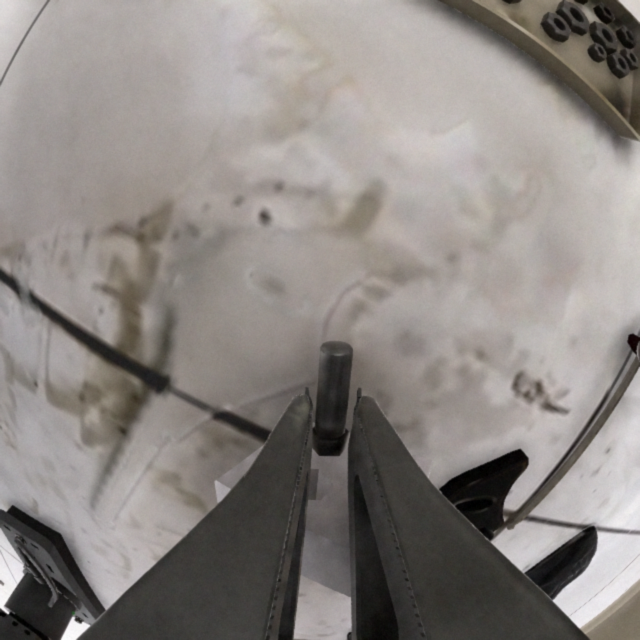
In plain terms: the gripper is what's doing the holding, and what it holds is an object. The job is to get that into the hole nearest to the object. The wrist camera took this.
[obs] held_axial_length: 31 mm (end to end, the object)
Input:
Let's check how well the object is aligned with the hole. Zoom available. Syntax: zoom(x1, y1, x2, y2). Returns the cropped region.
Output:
zoom(210, 290, 460, 540)
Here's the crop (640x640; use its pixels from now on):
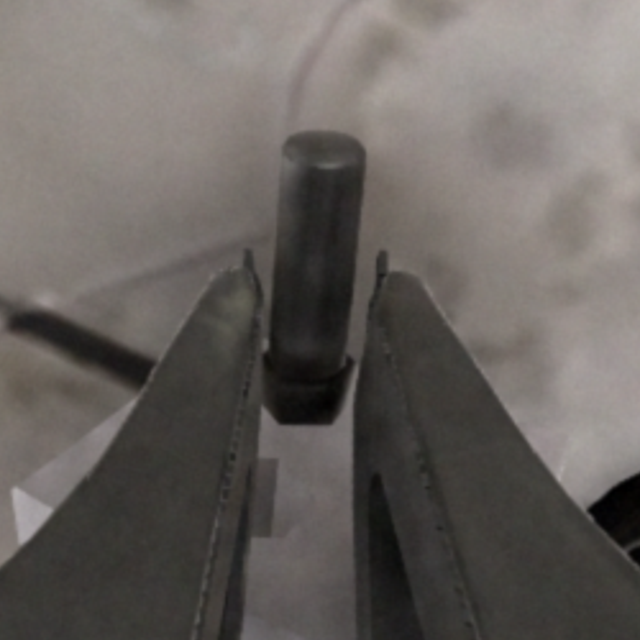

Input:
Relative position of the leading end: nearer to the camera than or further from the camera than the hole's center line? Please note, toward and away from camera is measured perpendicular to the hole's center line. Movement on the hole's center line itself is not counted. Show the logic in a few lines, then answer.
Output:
Leading end at [303, 401], hole at [245, 494]
Gap along the axis ≈ 16.8 mm
Pushed straight in, it lands at [290, 507]
Its miss has a component of 8.9 px nearer to the camera
Scale that way ≈ 5.41 px/mm
Offset = 8.9 / 5.41 = 1.6 mm
Final answer: nearer

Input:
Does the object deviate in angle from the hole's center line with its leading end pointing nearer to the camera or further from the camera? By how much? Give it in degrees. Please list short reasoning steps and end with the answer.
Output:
If it were straight, the object would be seen about 53° from end-on
It's seen about 49° from end-on
Its rear end leans 53 - 49 = 4° nearer to the camera, so its leading end points further from the camera
Final answer: further, 4°
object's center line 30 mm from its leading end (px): [323, 158]
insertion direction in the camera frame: [-0.07, 0.96, 0.25]
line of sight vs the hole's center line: 47°
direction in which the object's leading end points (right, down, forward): [-0.05, 0.95, 0.32]
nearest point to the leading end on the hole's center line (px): [253, 388]
